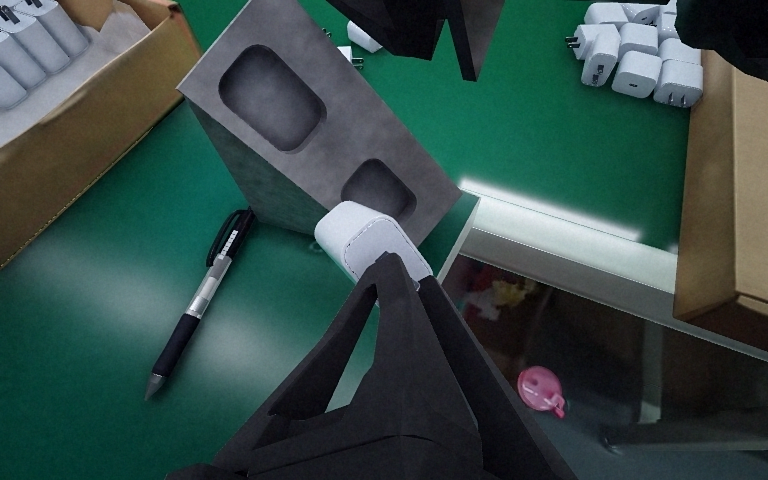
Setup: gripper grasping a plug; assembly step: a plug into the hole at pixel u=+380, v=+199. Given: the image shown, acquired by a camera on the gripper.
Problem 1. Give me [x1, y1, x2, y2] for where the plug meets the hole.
[130, 90, 420, 380]
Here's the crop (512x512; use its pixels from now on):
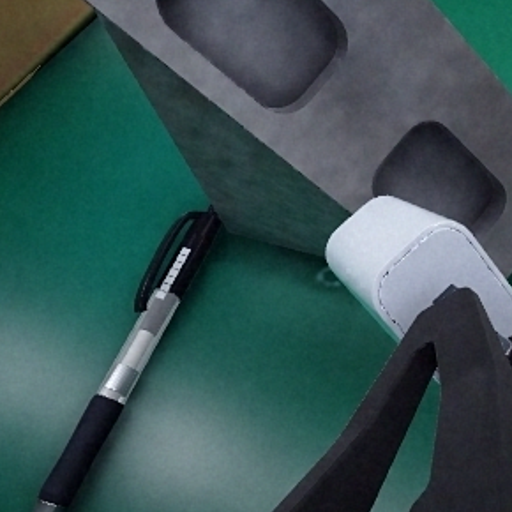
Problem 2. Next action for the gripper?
Swing the plug's back end 9.0° down in the image, pivoting on its leading end. Roll it 11.0° counterclockwise, as seen from its back end. Move the plug 28.2 mm right and 9.9 mm up in the image. Then push it straight in.
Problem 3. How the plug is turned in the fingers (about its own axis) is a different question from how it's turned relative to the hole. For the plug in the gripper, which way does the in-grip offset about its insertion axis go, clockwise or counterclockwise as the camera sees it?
clockwise
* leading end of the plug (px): (396, 270)
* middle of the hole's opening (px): (442, 193)
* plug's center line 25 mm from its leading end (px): (430, 294)
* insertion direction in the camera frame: [-0.42, -0.37, 0.83]
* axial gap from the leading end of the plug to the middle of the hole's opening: 31.1 mm
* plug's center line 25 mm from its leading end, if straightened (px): (432, 308)
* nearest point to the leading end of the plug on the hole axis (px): (486, 223)
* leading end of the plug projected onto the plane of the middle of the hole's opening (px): (362, 234)
